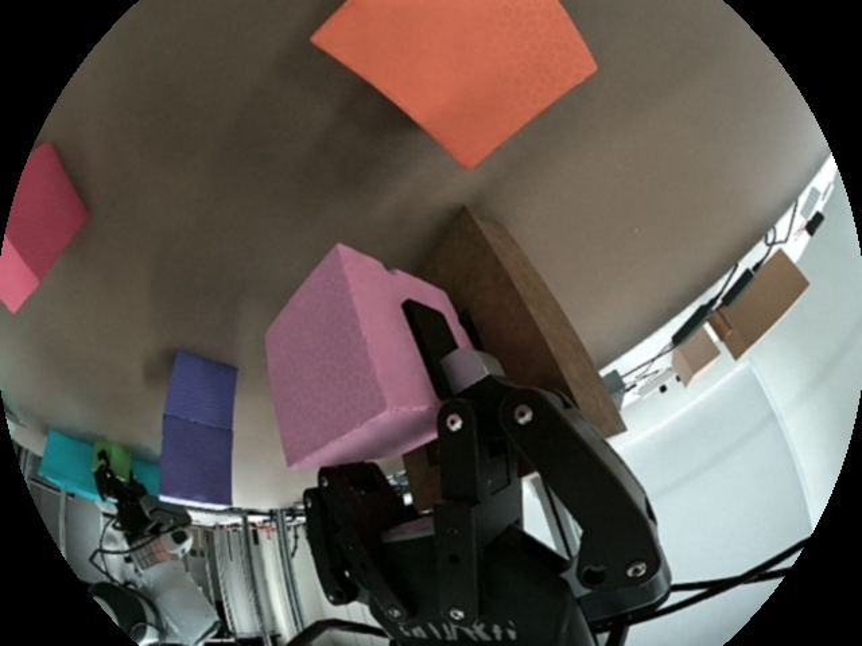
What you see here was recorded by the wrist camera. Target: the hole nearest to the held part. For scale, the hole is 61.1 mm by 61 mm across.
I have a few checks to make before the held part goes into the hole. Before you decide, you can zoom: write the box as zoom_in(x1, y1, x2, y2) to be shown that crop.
zoom_in(250, 110, 600, 460)
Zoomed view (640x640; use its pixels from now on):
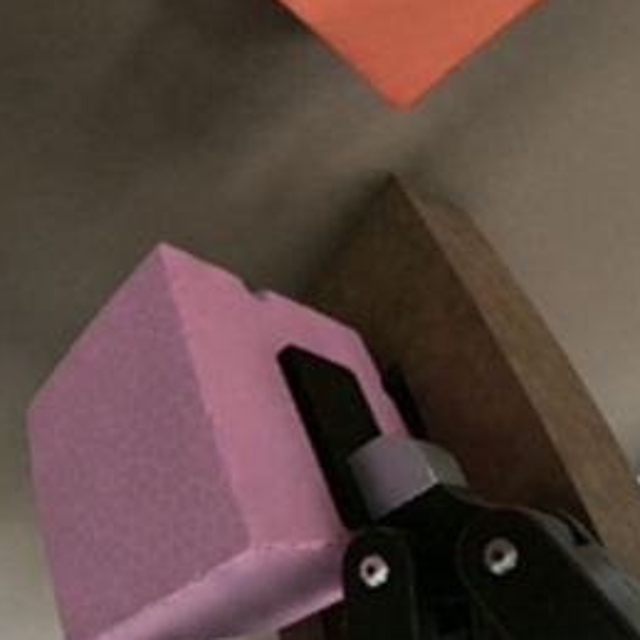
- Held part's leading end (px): [316, 485]
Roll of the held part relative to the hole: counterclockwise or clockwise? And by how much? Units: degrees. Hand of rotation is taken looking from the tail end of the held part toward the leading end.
0.8° clockwise
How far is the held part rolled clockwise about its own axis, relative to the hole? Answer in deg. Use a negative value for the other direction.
0.8
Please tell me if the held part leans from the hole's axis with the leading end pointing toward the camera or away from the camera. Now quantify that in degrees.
19.2° away
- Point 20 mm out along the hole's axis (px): [299, 511]
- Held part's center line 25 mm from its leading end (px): [249, 480]
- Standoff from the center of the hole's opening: 13.4 mm
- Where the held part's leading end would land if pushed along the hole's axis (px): [357, 489]
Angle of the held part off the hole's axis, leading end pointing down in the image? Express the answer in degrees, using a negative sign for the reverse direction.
-1.5
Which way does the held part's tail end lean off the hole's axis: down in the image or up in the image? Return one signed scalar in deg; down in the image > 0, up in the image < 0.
1.5
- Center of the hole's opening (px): [363, 514]
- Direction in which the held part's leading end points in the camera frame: [0.58, 0.18, 0.79]
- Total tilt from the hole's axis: 19.2°
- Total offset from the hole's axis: 7.6 mm
